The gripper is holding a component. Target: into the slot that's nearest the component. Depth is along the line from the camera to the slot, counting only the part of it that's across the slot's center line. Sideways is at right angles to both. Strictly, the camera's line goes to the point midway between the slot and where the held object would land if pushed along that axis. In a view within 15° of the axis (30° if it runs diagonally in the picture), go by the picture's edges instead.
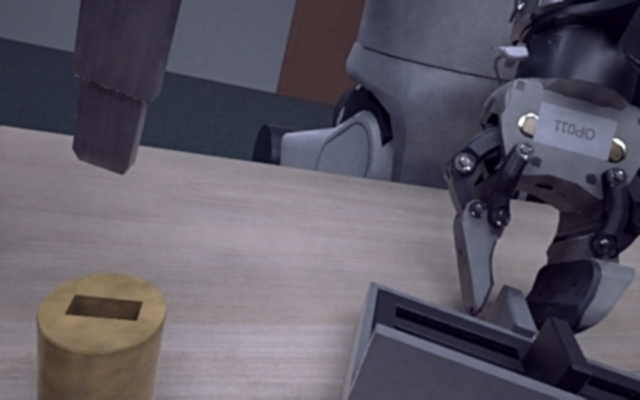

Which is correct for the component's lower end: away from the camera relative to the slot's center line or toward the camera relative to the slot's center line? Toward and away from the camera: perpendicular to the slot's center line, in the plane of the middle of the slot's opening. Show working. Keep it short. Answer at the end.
Bottom at (102,166), slot at (105,307)
Gap along the axis ≈ 37.9 mm
Pushed straight in, it lands at (94,302)
Its miss has a component of 6.2 px away from the camera
Scale that way ≈ 2.65 px/mm
Offset = 6.2 / 2.65 = 2.3 mm
Answer: away

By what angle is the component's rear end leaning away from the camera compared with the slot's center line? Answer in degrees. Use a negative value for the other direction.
-9

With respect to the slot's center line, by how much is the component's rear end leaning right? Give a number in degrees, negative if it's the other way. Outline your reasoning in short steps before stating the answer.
Bottom at (102,166)
30 mm back along its center line: (126,34)
If it were straight, that would be at (110,24)
The difference has a component of 16.6 px right
At about 5.96 px/mm, that's 16.6 / 5.96 = 2.8 mm
Its rear end leans asin(2.8 / 30) = 5° that way, so its bottom points left
Answer: 5

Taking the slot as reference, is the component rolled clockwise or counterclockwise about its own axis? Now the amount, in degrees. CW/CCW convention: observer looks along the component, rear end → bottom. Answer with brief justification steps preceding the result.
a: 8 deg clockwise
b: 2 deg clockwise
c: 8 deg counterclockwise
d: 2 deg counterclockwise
Across its bottom, its midline runs from (77,158) to (127,175)
Matched to the slot, that would run from (75,159) to (128,173)
So it's rolled about 8° clockwise
Answer: a

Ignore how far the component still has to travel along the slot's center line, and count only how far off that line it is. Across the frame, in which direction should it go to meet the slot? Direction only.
right
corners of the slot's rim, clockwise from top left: (74,294), (143,301), (137,321), (64,314)
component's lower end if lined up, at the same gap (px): (115,172)
